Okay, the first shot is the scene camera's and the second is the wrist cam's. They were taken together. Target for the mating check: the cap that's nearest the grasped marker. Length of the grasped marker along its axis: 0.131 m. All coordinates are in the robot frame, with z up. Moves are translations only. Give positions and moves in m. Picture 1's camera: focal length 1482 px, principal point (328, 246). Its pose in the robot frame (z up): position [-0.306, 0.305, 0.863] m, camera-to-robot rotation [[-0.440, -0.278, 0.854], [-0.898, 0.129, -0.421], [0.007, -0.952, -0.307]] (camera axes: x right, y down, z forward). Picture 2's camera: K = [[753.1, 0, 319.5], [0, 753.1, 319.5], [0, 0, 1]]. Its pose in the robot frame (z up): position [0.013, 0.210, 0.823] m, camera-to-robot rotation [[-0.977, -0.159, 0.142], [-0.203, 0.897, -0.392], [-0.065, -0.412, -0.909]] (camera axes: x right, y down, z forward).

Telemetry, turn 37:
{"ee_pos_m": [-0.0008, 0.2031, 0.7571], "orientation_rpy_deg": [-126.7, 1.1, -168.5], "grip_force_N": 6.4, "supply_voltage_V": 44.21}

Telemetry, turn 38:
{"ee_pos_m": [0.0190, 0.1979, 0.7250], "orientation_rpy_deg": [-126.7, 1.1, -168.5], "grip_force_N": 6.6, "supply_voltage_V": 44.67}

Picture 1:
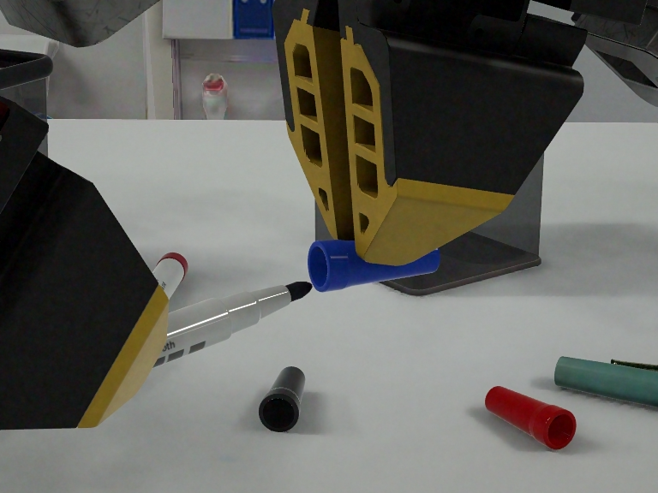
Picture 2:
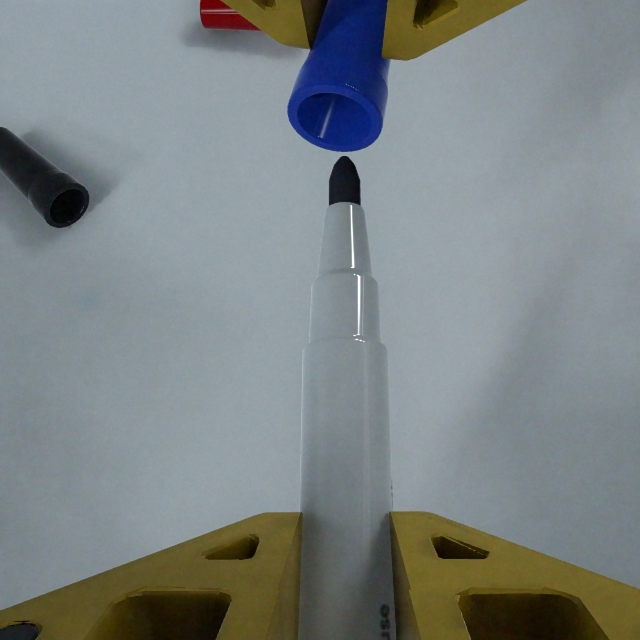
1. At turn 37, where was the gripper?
[-0.0008, 0.2031, 0.7571]
